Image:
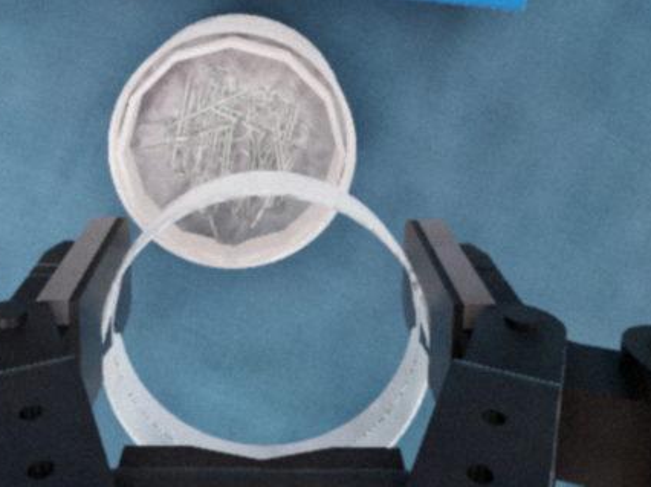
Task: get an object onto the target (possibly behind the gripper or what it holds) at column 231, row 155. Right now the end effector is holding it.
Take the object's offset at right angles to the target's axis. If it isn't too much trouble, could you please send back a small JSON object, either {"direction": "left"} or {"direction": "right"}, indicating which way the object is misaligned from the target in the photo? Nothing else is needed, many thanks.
{"direction": "right"}

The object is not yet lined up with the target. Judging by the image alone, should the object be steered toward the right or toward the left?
Toward the left

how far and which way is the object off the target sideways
10.0 mm right

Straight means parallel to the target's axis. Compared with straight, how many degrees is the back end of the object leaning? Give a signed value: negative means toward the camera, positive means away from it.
+2°

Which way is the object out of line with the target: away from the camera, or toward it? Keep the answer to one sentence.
It is out of line away from the camera.
